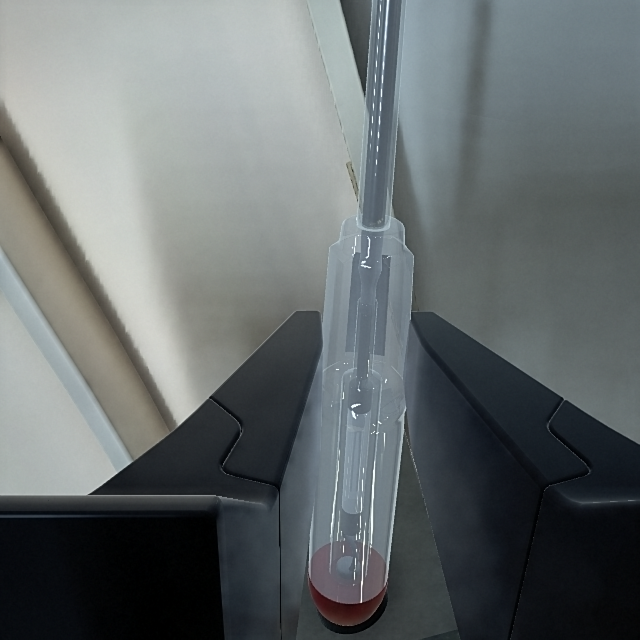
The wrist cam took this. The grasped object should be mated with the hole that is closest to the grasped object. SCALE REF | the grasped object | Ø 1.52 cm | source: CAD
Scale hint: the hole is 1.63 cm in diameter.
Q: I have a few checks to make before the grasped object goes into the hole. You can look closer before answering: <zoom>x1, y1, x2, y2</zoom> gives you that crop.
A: <zoom>110, 300, 450, 640</zoom>
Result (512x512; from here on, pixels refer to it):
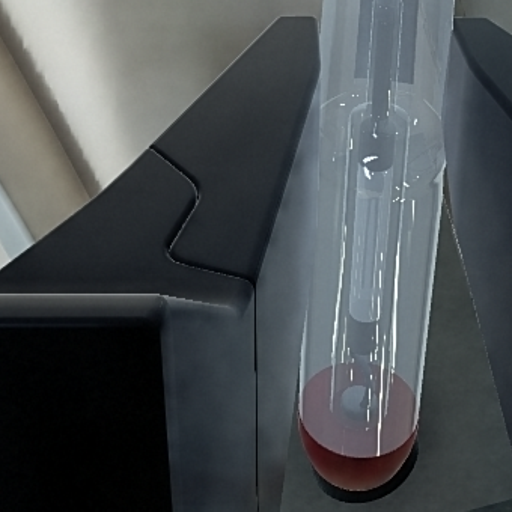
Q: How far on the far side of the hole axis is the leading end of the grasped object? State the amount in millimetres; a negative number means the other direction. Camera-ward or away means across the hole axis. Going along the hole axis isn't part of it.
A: -11.6
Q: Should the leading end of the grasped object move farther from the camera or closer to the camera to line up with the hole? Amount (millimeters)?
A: farther, 11.6 mm
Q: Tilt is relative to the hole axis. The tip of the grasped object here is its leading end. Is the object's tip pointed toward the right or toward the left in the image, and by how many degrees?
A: Toward the left, 18°
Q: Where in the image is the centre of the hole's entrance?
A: (364, 451)
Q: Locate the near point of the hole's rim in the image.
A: (383, 496)
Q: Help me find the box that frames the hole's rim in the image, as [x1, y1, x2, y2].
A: [310, 403, 418, 503]
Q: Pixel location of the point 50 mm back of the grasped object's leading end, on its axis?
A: (378, 133)
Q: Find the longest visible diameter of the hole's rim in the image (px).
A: 113 px
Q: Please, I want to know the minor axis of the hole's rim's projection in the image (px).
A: 94 px
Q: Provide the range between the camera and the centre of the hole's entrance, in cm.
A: 16.6 cm
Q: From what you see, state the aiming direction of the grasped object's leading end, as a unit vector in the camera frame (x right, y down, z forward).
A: [-0.03, 0.87, 0.49]
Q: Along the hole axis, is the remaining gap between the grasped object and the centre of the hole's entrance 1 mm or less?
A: no
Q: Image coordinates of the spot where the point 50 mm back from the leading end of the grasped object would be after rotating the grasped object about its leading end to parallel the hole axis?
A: (229, 165)
